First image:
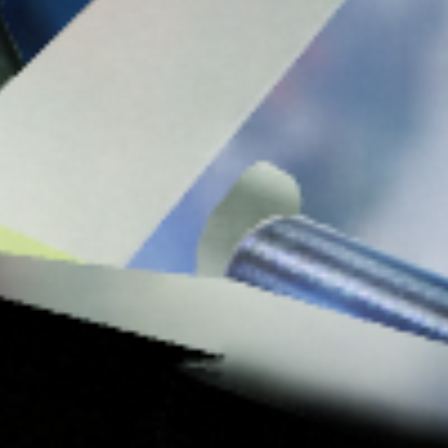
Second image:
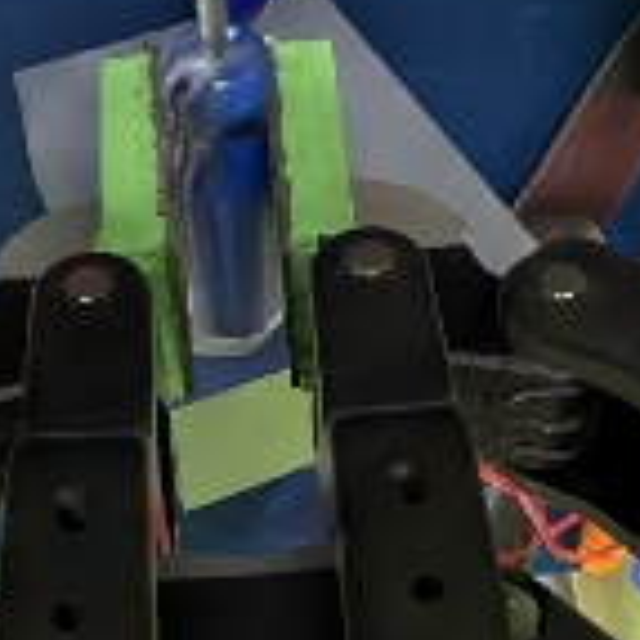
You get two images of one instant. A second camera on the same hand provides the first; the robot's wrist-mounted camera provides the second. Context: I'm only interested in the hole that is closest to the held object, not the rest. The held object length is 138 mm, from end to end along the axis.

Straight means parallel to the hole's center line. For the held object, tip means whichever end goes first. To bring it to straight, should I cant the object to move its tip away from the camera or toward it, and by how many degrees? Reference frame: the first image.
Tip toward the camera, 7°
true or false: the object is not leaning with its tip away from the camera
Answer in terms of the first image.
false
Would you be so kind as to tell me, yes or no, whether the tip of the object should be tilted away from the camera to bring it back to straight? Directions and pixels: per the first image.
No
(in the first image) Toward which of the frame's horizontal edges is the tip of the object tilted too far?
Toward the top edge
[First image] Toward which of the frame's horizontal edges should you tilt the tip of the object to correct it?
Toward the bottom edge
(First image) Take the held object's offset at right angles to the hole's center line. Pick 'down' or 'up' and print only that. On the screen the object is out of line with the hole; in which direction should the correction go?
up
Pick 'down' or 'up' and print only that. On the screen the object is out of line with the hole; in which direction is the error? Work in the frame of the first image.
down
